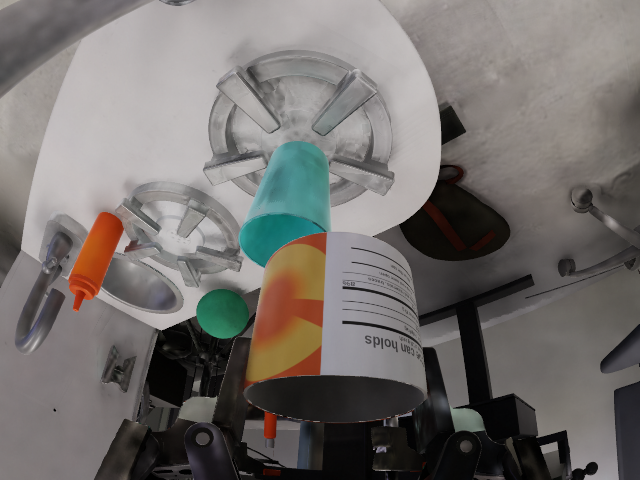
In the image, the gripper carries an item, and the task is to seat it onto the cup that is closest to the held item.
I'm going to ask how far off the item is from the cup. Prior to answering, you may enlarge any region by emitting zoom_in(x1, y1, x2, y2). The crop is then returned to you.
zoom_in(140, 40, 500, 400)
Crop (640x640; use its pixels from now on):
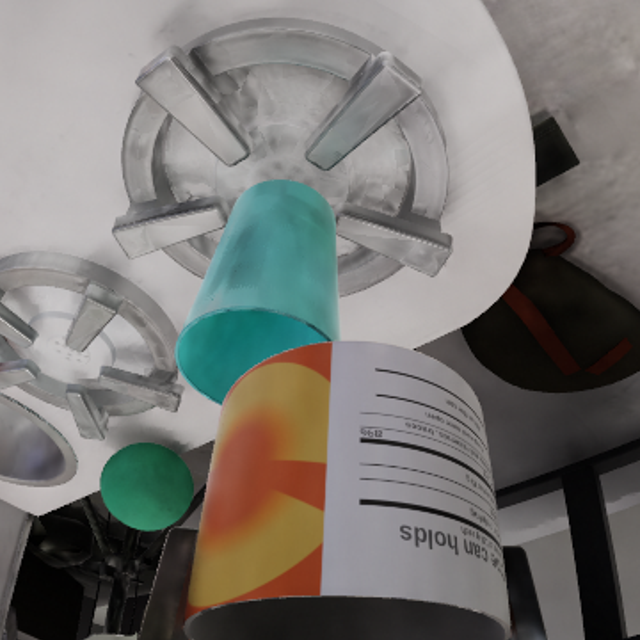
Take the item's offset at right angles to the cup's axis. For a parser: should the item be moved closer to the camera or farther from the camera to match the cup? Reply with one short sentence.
It should be moved farther from the camera.
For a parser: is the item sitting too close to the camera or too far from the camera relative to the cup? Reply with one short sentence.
It is too close to the camera.
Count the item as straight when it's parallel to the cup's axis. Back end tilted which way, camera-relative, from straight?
Toward the camera.
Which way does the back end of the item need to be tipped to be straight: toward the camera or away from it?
The back end needs to be tipped away from the camera.
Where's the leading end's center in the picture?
(351, 430)
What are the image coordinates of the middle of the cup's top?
(258, 368)
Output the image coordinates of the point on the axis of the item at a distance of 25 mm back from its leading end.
(349, 520)
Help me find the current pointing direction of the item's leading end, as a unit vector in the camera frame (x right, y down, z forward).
[0.05, -0.72, 0.69]
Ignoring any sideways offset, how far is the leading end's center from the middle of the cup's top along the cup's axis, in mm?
24 mm
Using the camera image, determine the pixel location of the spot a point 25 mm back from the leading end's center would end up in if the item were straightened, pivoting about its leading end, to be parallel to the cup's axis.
(347, 523)
